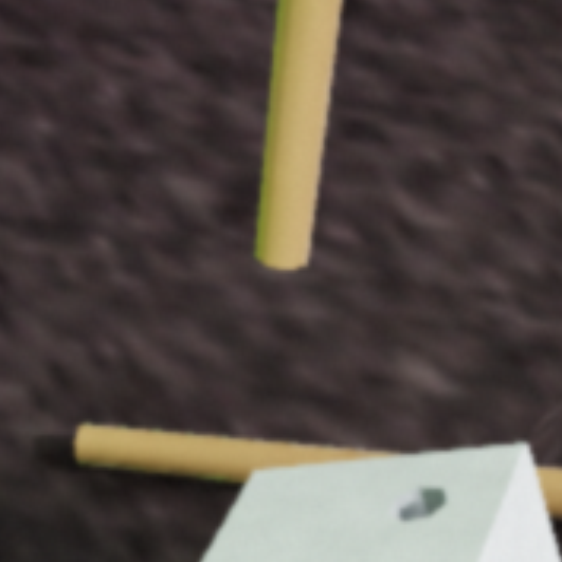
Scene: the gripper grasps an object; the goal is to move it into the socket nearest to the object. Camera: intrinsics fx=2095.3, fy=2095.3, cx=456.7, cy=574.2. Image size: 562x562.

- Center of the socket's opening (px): [418, 503]
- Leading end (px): [281, 257]
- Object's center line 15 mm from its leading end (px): [300, 92]
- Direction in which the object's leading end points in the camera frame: [-0.15, 0.82, 0.56]
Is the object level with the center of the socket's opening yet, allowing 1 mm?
No
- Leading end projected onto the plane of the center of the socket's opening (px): [360, 494]
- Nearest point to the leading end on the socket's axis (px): [341, 262]
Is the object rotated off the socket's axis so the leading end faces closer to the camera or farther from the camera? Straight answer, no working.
Farther
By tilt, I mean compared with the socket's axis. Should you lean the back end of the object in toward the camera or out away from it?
away
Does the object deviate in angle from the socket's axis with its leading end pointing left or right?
Left
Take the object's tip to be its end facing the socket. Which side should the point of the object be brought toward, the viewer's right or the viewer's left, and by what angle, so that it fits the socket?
The viewer's right, 22°
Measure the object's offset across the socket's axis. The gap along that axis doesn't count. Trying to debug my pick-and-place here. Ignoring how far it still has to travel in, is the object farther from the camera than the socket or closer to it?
Farther
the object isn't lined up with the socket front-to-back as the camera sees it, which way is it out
back, away from the camera
